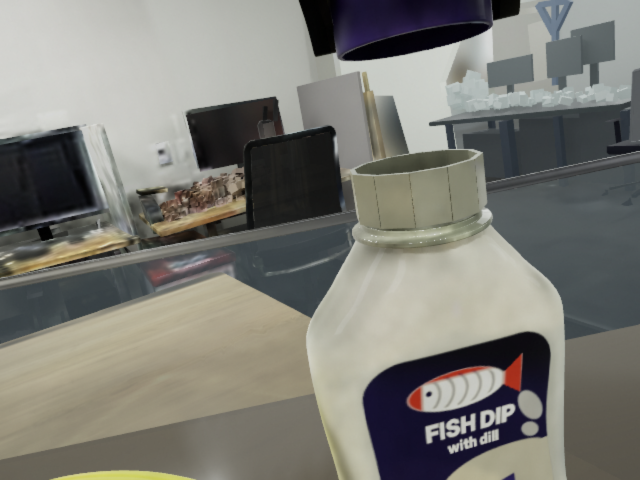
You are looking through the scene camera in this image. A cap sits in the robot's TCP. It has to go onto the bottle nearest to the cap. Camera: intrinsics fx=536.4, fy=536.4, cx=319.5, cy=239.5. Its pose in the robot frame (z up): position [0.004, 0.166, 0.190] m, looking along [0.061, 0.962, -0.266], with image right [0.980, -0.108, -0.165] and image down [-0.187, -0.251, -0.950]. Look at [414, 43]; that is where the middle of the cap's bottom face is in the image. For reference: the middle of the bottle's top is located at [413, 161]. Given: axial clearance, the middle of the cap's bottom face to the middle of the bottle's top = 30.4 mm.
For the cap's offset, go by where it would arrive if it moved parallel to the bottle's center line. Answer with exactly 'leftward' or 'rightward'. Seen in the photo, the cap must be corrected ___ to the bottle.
leftward
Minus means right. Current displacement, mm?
-3.8 mm
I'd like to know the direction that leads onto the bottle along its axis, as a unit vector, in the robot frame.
[0.00, 0.00, -1.00]
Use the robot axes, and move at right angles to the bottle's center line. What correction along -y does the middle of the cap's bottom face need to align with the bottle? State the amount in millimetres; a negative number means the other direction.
-0.9
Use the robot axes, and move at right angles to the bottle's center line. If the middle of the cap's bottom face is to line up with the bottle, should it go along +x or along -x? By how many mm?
3.7 mm -x
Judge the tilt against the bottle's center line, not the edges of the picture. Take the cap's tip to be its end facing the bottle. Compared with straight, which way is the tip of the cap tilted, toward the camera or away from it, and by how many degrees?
Toward the camera, 5°
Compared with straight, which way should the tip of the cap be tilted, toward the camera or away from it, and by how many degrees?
Away from the camera, 5°
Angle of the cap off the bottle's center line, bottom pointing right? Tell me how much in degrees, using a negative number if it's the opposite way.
1
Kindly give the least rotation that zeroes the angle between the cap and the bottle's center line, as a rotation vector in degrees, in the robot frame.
[5, 0, 0]
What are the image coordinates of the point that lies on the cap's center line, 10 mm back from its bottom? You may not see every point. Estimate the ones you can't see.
[409, 3]
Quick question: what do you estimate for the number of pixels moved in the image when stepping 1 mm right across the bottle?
3.7
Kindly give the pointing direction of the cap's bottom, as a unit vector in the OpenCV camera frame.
[0.17, 0.97, 0.18]
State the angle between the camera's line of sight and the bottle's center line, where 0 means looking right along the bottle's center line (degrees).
81
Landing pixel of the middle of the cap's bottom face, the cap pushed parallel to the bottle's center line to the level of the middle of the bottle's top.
[427, 159]
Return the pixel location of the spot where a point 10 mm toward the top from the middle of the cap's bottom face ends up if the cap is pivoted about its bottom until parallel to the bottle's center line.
[410, 2]
